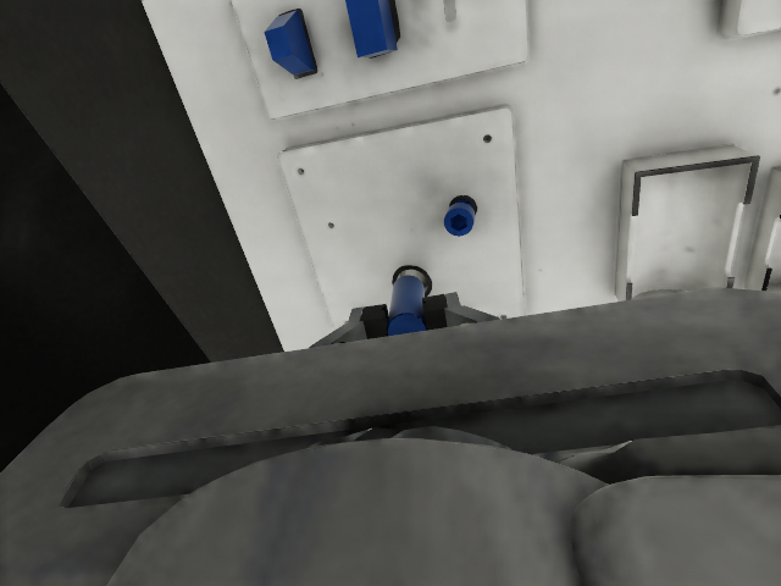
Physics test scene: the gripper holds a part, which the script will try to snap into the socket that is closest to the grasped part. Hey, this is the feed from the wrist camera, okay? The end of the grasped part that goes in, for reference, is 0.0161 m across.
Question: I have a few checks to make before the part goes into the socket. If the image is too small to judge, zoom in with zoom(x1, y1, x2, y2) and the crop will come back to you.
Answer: zoom(350, 230, 490, 370)
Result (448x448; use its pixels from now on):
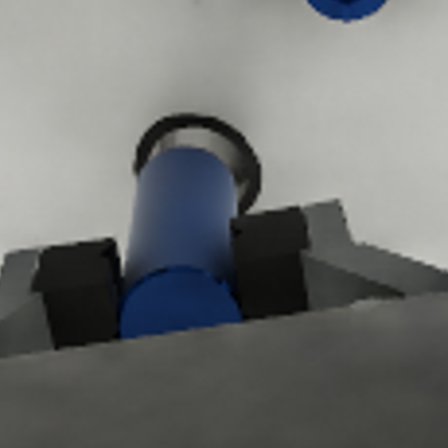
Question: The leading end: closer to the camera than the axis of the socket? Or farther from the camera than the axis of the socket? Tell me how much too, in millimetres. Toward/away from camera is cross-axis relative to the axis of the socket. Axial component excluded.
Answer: Closer, 2.2 mm
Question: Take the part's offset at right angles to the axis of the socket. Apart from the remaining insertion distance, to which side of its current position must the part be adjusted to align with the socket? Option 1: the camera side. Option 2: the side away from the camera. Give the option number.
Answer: 2
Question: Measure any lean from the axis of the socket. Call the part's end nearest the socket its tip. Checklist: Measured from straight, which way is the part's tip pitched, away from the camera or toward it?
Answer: The tip is pitched 14.7° away from the camera.
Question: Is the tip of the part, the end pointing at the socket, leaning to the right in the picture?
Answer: No
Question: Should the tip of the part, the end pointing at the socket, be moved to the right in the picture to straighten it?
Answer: Yes
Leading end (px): [185, 192]
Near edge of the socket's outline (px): [215, 131]
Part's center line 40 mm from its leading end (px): [181, 291]
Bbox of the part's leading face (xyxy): [135, 144, 235, 239]
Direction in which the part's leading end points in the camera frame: [0.06, -0.33, 0.94]
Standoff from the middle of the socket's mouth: 10.6 mm
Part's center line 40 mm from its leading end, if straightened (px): [122, 339]
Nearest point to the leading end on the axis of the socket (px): [184, 204]
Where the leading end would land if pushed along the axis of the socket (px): [199, 161]
